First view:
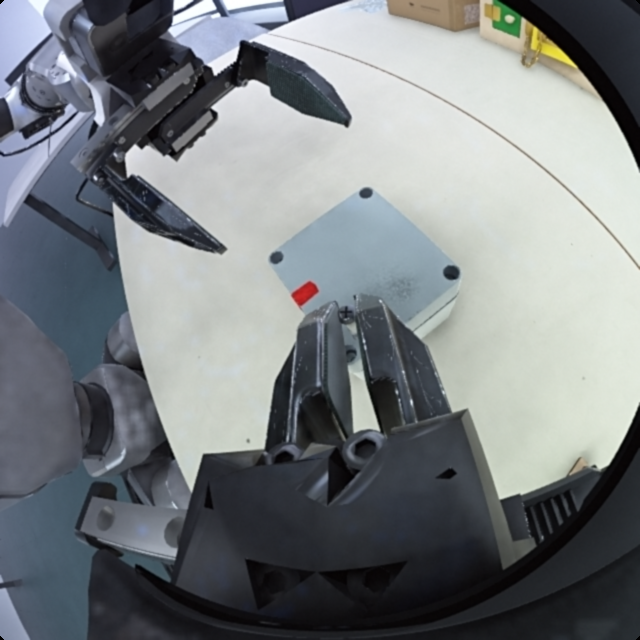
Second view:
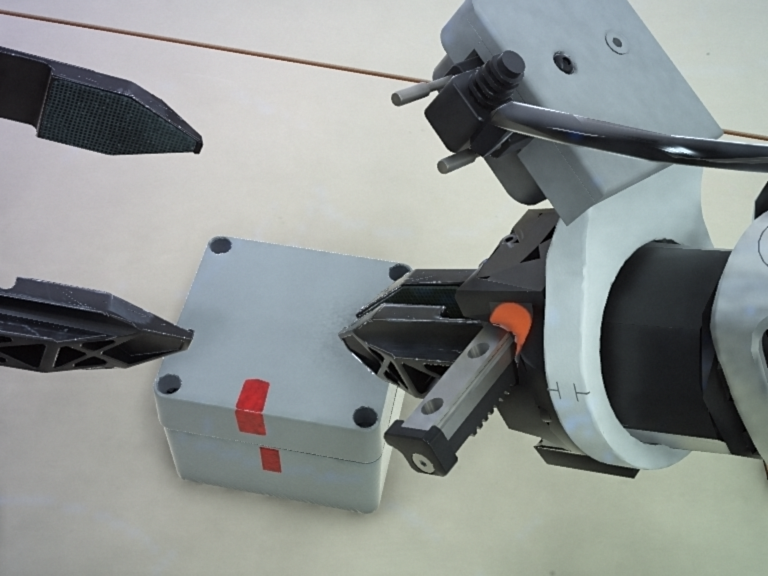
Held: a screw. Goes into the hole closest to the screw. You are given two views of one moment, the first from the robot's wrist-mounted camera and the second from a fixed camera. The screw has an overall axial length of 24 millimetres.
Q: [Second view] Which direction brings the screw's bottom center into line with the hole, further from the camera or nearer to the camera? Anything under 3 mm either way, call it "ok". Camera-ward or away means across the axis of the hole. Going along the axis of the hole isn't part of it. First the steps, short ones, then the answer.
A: The second view: bottom at (374, 370), hole at (365, 416)
The first view: bottom at (358, 336), hole at (347, 353)
Let g be the gap along the axis, d the offset away from the second view's camera, and s the offset to the right in the second view
s ≈ 3.1 mm
In the second view it looks 15.0 mm out along the axis: 0.54 g + 0.84 d - 0.01 s = 15.0
In the first view it looks 7.8 mm across the axis (right is positive): 0.99 d + 0.11 s = 7.8
Solving: g = 16.1 mm, d = 7.5 mm
Final answer: Nearer

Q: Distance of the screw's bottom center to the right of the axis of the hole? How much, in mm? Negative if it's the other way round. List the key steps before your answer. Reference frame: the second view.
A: Bottom at (374, 370), hole at (365, 416)
Gap along the axis ≈ 16.3 mm
Pushed straight in, it lands at (374, 397)
Its miss has a component of 9.4 px to the right
Scale that way ≈ 3.0 px/mm
Offset = 9.4 / 3.0 = 3.1 mm
Final answer: 3.1
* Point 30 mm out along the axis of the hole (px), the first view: (333, 336)
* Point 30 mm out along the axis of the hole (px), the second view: (364, 364)
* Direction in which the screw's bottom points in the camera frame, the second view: [0.07, 0.67, 0.74]
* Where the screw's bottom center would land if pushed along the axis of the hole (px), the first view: (363, 345)
